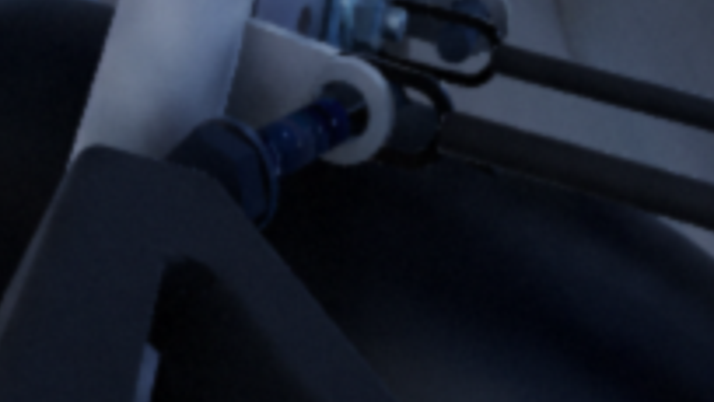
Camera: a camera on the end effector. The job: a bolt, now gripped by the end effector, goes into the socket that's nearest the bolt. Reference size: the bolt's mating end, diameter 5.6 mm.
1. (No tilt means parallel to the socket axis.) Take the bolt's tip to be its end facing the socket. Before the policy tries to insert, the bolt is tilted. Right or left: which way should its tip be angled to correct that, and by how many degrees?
Left, 17 degrees
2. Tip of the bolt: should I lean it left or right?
Left.
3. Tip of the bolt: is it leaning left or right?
Right.
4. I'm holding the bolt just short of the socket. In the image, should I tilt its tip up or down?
Down
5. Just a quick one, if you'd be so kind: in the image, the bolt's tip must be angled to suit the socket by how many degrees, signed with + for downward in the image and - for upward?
+6°
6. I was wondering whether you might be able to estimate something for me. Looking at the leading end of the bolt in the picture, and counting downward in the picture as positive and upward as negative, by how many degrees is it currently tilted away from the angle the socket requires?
-6°
